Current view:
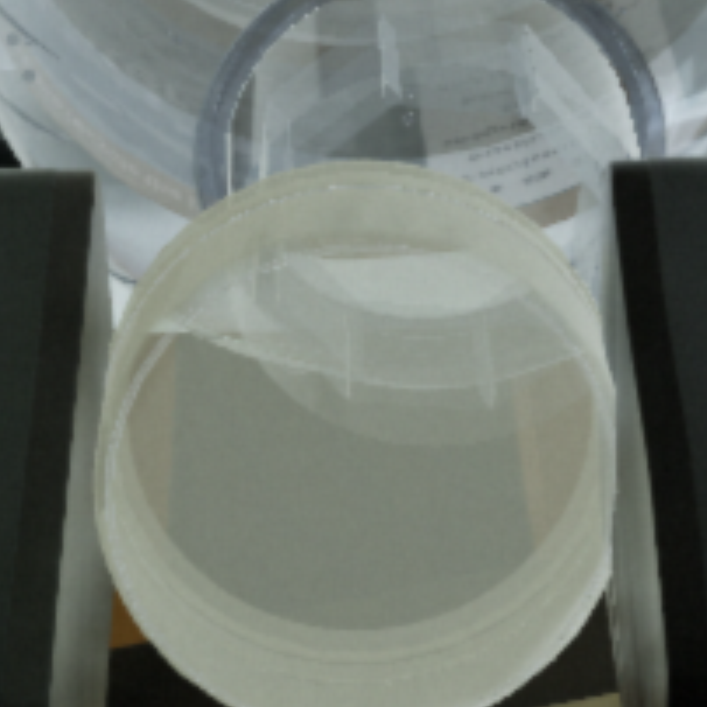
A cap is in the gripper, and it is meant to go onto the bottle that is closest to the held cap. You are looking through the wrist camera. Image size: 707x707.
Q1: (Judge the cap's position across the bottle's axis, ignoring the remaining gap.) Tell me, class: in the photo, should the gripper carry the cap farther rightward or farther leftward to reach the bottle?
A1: It should carry it farther rightward.
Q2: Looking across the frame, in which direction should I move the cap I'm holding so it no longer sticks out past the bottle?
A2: To the right.
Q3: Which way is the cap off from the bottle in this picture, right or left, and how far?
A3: Left, 5.2 mm
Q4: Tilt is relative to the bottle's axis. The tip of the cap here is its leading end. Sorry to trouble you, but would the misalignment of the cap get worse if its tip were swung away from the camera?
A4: Yes
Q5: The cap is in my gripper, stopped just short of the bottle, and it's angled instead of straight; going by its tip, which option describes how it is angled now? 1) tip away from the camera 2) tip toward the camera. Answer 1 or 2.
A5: 1
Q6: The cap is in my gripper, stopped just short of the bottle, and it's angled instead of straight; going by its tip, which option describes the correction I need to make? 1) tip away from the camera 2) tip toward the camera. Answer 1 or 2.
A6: 2
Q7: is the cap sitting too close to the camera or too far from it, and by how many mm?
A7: too far from the camera, 2.0 mm
